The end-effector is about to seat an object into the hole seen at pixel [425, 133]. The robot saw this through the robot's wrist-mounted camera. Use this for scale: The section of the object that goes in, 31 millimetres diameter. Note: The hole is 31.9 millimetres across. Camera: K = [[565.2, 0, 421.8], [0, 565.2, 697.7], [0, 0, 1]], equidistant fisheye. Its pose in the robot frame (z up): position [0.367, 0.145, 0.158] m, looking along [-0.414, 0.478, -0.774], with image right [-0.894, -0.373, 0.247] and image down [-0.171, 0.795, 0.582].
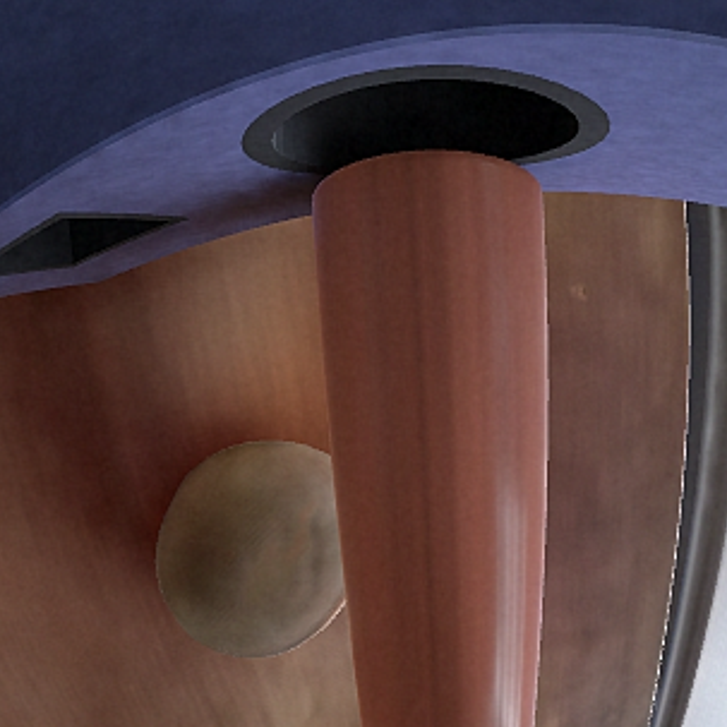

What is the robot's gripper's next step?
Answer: Tilt the object's tail end 4.9° further from the camera, pivoting on its leading end. Shift the object 19 mm nearer to the camera. Then guide it straight in.
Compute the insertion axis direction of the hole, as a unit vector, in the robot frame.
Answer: [0.44, -0.90, 0.00]
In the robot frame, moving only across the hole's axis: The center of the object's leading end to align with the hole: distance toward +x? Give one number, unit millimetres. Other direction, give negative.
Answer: 4
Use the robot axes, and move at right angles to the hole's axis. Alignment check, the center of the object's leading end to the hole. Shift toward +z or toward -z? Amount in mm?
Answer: +z, 19 mm
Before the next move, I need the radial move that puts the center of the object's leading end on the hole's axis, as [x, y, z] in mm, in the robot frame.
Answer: [4.3, 2.1, 18.5]
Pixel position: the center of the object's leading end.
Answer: [426, 184]
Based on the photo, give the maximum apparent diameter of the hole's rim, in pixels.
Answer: 307 px
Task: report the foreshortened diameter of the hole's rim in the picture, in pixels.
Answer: 89 px
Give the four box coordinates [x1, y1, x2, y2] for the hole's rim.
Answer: [272, 79, 579, 169]
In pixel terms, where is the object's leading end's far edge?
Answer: [428, 212]
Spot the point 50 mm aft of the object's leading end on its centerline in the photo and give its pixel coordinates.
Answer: [441, 512]
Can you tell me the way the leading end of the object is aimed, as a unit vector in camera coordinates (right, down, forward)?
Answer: [-0.05, -0.84, -0.54]
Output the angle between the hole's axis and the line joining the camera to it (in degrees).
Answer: 70.7°
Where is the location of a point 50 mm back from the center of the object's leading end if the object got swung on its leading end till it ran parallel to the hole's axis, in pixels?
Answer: [446, 505]
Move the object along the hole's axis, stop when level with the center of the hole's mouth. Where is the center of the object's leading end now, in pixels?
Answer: [425, 173]
